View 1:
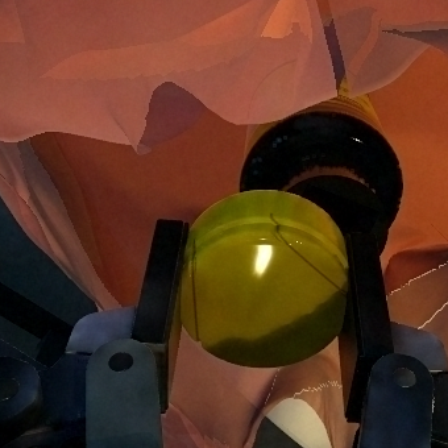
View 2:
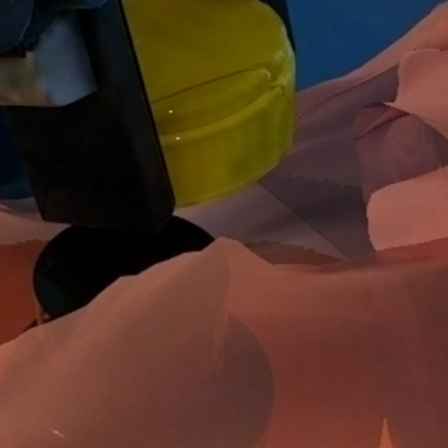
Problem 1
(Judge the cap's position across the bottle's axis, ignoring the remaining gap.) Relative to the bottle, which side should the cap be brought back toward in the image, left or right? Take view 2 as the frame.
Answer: Left
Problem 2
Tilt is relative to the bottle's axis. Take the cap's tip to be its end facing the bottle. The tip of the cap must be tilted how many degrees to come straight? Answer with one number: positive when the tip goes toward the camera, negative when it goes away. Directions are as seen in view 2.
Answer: -4°
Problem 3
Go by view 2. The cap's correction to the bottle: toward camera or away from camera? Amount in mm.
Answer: Toward camera, 14.8 mm.
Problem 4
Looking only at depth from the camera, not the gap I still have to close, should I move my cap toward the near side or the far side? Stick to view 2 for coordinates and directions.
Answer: Toward the near side.
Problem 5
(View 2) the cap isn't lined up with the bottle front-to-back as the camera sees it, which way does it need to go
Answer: forward, toward the camera
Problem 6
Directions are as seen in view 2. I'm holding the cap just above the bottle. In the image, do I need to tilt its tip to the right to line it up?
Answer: No
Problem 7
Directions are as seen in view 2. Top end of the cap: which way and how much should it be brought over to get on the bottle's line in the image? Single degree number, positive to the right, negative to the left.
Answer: 6°
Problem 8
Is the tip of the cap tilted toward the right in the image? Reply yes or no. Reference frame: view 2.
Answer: yes
